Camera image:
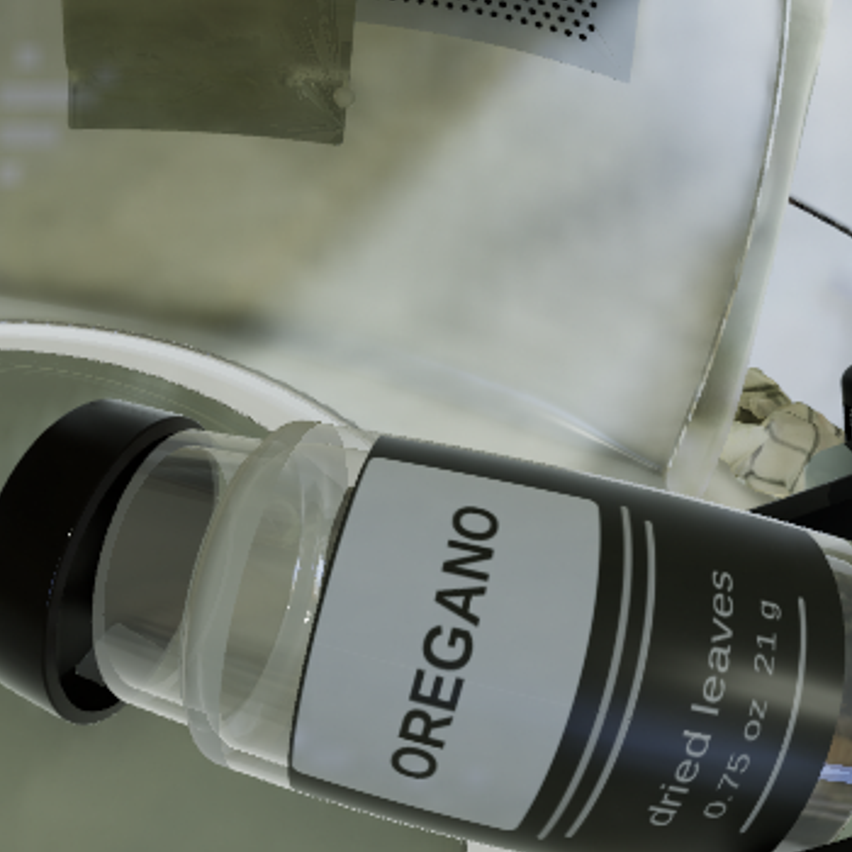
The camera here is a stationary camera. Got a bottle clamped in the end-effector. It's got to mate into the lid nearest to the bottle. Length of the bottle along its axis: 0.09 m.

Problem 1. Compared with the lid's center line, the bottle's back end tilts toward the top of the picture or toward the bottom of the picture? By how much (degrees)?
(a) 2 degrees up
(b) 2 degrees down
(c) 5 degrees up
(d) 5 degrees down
c
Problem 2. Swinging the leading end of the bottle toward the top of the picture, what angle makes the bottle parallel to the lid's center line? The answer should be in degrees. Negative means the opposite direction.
5
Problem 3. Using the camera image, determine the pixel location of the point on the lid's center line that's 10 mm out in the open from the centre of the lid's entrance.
[212, 602]
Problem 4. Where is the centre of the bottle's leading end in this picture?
[176, 569]
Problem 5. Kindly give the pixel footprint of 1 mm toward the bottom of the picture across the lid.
7.3
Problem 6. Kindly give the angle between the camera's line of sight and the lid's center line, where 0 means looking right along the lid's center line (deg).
66
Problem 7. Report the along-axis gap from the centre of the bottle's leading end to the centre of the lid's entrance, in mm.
3.9
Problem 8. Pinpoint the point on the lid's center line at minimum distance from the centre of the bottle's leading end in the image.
[171, 586]
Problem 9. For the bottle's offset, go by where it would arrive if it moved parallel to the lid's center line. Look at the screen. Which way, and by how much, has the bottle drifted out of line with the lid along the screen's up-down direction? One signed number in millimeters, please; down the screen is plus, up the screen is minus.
-2.4 mm
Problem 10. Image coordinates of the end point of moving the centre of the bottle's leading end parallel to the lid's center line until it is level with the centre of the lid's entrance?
[152, 560]
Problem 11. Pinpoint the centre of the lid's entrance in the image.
[147, 577]
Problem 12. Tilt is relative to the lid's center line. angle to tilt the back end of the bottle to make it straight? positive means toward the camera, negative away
-5°
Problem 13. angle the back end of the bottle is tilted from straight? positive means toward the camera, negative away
+5°
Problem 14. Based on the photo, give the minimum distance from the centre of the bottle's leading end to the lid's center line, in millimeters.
2.4
